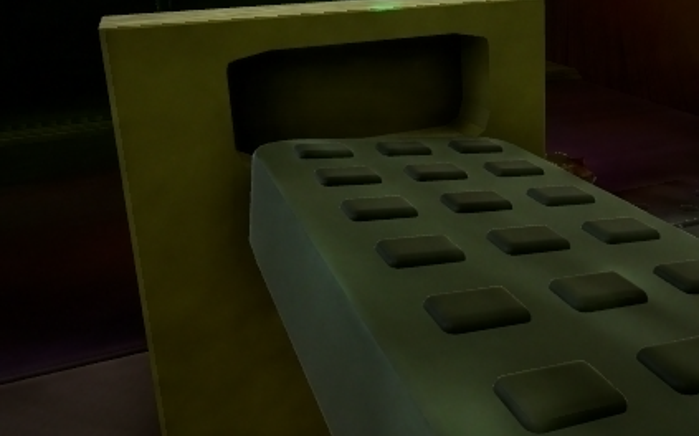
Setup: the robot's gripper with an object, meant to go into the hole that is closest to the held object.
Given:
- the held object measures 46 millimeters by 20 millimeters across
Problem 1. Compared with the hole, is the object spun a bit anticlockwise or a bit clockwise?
clockwise
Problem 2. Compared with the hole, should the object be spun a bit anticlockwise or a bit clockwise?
anticlockwise
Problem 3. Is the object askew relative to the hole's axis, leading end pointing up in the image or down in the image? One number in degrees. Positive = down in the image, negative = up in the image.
-0.7
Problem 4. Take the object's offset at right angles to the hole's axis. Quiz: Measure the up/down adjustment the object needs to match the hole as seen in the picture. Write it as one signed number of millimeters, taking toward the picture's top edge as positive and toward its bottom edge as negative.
+14.6 mm
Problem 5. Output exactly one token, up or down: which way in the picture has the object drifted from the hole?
down
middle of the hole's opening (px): [371, 99]
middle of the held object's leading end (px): [379, 184]
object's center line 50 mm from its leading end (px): [524, 319]
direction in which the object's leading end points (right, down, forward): [-0.45, -0.21, 0.87]
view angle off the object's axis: 26.5°
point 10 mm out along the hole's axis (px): [390, 111]
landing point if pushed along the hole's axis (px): [373, 179]
